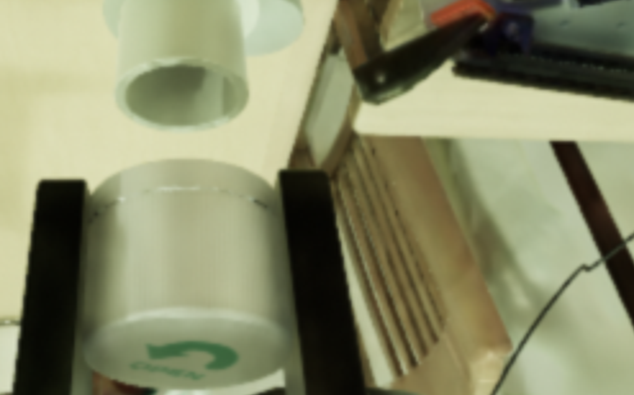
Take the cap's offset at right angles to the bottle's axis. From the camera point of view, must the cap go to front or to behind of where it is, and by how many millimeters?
To behind, 2.4 mm
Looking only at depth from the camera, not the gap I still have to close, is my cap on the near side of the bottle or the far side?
It's on the near side.
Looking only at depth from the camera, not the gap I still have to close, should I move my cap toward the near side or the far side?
Toward the far side.
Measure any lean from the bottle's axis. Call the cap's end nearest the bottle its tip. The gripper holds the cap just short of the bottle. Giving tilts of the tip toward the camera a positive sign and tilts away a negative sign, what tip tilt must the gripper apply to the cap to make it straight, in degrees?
+3.4°
